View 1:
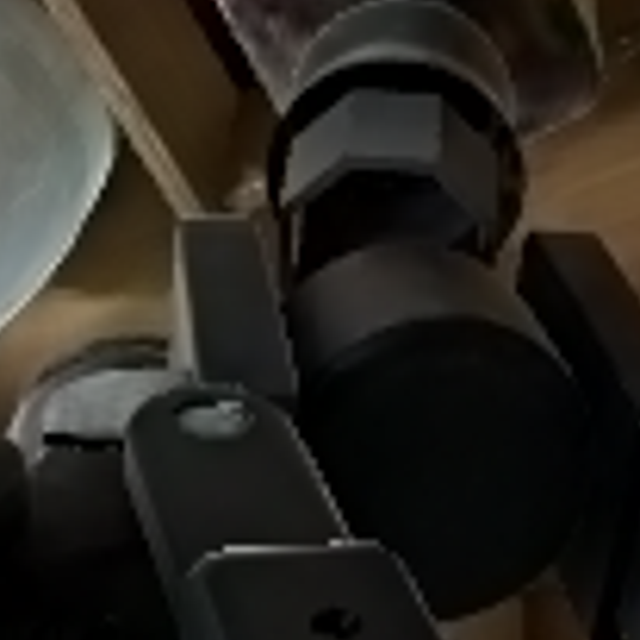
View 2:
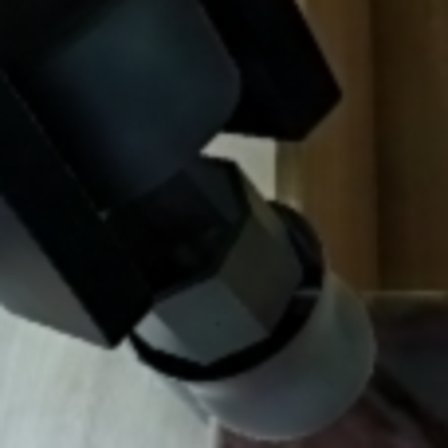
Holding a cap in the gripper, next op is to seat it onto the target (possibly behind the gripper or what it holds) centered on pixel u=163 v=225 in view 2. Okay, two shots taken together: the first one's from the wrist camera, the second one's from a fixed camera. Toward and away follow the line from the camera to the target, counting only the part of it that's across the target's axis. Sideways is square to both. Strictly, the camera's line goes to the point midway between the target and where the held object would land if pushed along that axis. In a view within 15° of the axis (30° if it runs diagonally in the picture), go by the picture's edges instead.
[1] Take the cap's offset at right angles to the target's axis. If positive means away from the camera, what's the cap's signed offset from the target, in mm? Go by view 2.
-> -2.2 mm
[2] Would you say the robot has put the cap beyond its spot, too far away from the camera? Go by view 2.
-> No
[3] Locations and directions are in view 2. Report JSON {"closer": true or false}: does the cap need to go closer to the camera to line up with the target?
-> {"closer": false}
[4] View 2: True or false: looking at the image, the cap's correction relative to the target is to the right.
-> False
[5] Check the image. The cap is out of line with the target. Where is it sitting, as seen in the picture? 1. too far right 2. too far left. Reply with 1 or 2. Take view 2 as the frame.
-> 1
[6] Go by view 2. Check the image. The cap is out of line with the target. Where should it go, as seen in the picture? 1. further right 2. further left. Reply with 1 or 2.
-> 2
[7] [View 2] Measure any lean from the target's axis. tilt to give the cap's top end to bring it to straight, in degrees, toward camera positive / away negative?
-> +14.7°
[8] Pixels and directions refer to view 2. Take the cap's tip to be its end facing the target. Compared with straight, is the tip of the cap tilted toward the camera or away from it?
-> The tip is tilted 14.7° toward the camera.
